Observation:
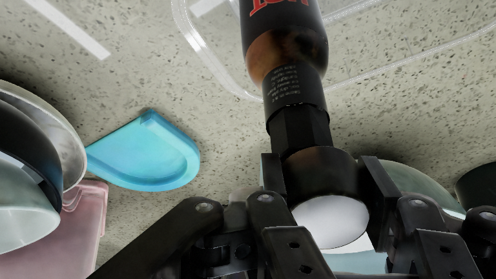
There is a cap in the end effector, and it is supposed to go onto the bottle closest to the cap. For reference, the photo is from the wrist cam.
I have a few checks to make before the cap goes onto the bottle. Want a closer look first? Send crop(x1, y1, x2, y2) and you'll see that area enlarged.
crop(230, 100, 390, 260)
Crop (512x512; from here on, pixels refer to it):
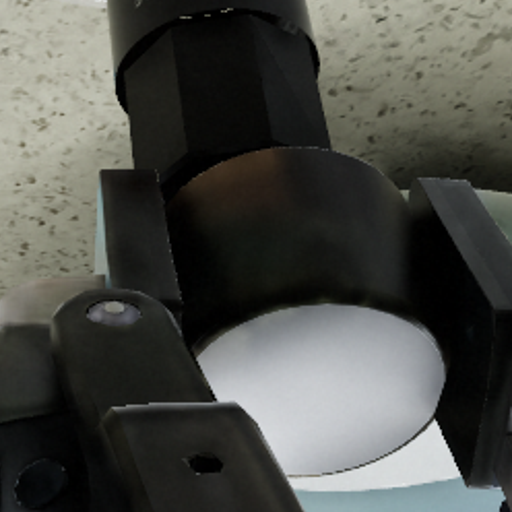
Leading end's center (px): [280, 243]
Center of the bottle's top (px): [238, 203]
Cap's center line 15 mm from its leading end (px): [296, 331]
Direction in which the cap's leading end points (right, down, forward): [0.00, -0.64, 0.77]
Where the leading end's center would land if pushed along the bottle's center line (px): [270, 187]
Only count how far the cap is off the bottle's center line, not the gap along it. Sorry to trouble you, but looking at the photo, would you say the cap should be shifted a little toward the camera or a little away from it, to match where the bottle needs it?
away
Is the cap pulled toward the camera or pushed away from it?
pulled
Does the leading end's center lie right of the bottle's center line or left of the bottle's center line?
Right
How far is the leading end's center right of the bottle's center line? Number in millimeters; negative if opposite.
5
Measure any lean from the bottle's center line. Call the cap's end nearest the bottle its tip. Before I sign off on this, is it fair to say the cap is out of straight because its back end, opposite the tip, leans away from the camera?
No
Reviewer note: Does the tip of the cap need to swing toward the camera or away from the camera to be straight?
The tip needs to swing 13° toward the camera.
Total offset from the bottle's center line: 5 mm
